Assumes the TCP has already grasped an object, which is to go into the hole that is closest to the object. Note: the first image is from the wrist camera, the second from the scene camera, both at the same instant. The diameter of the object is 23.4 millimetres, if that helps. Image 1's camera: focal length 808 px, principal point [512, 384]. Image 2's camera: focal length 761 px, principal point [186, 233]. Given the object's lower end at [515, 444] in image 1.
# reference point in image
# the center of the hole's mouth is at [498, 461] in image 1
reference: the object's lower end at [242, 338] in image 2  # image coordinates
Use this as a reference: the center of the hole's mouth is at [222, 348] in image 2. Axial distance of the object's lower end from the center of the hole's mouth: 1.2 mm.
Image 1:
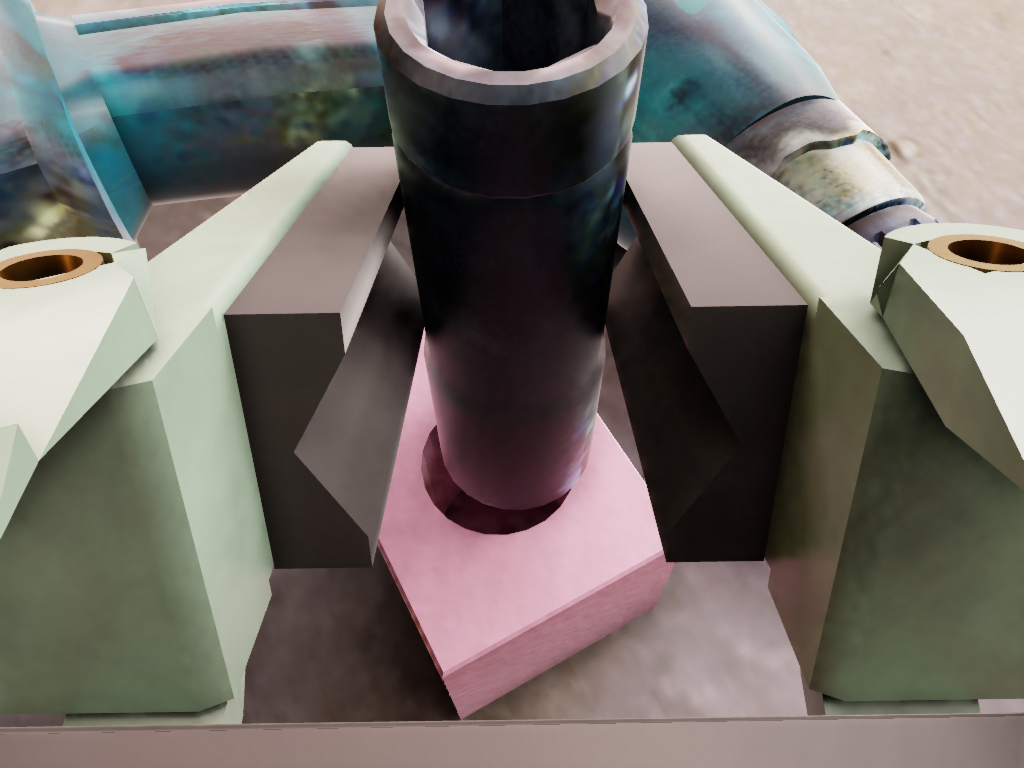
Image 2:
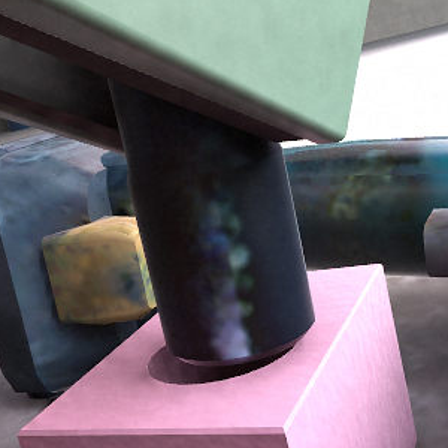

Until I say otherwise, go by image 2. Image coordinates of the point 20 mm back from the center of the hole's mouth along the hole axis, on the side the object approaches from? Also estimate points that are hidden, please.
[191, 227]
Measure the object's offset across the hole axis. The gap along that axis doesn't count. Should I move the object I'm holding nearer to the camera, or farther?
I should move it farther.
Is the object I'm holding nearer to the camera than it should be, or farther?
It's nearer than it should be.
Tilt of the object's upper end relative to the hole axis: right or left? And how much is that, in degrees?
Right, 1 degree
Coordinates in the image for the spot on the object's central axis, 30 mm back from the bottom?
[200, 149]
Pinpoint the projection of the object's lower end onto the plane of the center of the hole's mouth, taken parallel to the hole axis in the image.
[243, 345]
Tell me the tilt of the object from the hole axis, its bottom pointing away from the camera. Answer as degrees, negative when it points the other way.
0
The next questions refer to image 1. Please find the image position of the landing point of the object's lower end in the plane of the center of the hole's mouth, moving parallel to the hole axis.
[516, 448]
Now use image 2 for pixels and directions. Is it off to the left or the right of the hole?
right
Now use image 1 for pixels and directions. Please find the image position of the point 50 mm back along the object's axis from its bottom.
[513, 222]
